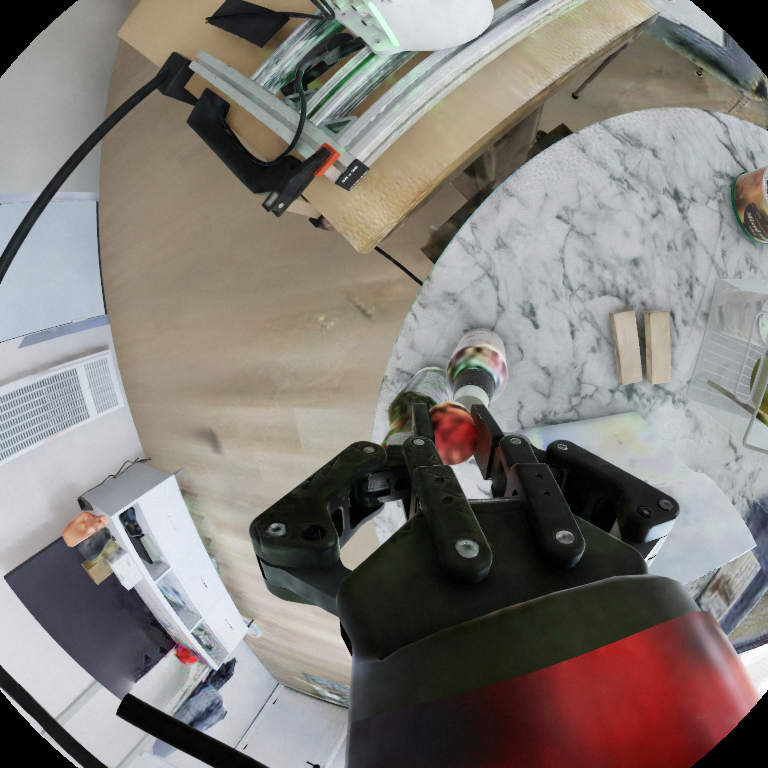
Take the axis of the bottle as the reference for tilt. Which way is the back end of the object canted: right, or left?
It's canted right.
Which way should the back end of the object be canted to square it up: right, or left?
It should be canted left.
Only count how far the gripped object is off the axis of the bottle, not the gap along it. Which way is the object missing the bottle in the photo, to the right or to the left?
It's missing it to the left.
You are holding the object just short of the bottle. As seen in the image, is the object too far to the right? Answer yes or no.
No
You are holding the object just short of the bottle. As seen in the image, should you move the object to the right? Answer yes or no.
Yes
